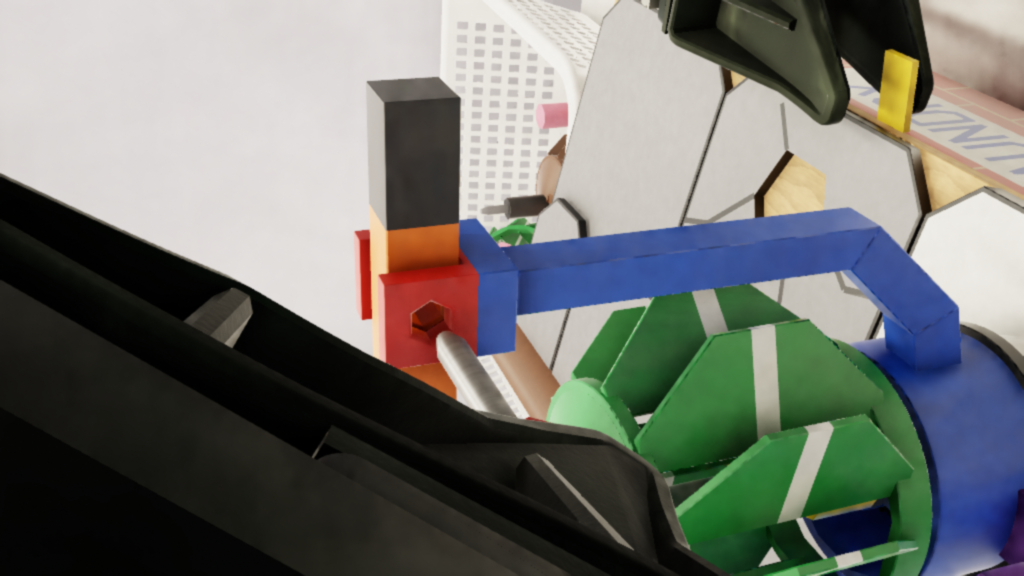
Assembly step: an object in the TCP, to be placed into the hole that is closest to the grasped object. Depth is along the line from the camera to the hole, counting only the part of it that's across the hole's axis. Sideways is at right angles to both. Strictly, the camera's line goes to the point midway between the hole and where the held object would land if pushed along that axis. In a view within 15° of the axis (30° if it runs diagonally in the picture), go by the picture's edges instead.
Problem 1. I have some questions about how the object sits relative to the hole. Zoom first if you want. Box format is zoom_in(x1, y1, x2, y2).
zoom_in(370, 250, 540, 420)
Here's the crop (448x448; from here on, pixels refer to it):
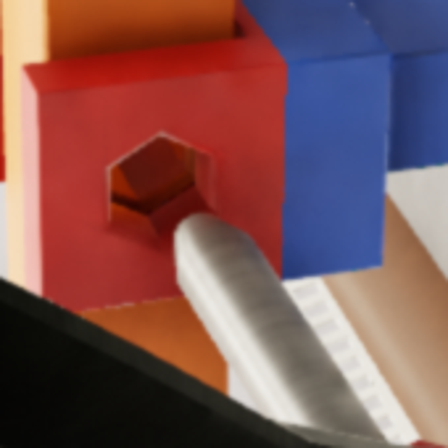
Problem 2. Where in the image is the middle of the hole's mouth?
[162, 192]
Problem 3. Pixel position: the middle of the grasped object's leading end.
[195, 229]
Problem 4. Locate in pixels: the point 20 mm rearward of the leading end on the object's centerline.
[311, 409]
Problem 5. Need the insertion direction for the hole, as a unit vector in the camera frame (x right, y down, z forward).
[-0.34, -0.43, 0.83]
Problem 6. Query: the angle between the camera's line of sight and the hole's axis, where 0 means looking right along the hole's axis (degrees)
33°
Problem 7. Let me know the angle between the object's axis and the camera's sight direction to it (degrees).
44°
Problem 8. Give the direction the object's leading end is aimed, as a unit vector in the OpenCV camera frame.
[-0.42, -0.55, 0.72]
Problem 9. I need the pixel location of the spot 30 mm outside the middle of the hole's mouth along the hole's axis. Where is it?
[296, 417]
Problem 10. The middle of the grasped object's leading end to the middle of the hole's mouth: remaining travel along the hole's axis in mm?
3 mm
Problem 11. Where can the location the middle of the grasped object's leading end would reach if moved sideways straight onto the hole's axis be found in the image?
[174, 212]
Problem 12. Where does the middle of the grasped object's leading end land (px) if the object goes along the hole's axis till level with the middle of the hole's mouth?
[183, 210]
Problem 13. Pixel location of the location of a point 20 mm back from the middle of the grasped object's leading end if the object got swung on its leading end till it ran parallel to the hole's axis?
[284, 377]
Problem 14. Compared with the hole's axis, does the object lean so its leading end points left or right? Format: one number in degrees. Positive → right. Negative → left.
-1
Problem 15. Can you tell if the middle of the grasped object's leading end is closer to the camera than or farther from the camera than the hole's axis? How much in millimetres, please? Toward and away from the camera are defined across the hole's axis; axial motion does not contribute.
farther, 2 mm
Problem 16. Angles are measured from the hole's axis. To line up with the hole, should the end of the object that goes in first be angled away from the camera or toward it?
away
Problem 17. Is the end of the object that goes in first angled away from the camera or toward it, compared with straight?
toward
